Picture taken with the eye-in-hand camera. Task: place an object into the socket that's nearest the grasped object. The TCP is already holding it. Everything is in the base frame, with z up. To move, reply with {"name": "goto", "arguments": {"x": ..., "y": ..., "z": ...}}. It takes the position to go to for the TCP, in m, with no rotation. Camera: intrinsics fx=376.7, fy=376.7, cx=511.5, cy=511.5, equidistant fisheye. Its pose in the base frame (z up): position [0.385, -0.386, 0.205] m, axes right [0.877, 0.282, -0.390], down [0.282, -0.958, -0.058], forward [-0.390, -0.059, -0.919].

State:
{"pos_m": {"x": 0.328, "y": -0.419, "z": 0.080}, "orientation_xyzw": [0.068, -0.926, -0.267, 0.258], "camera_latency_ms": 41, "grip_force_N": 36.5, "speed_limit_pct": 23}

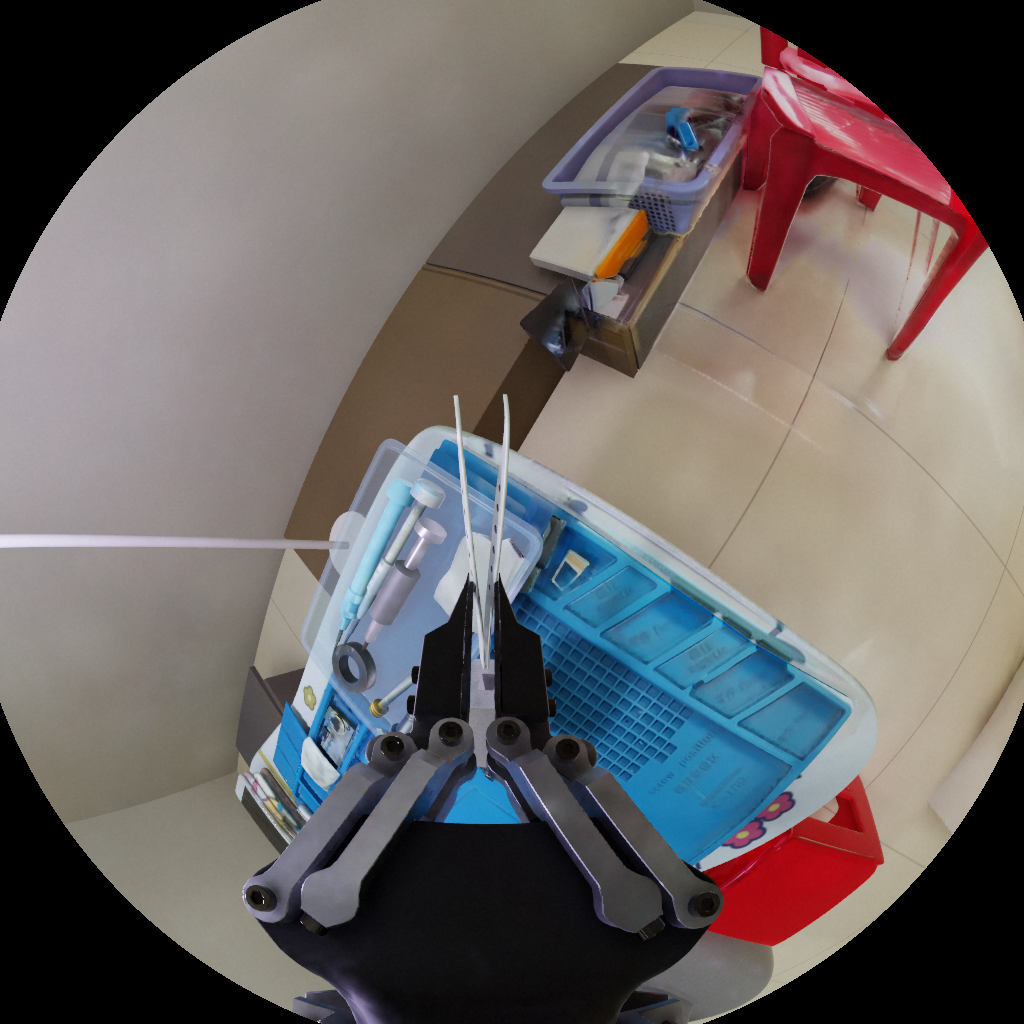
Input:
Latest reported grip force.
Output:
36.5 N
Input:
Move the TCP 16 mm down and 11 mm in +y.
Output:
{"name": "goto", "arguments": {"x": 0.328, "y": -0.408, "z": 0.064}}
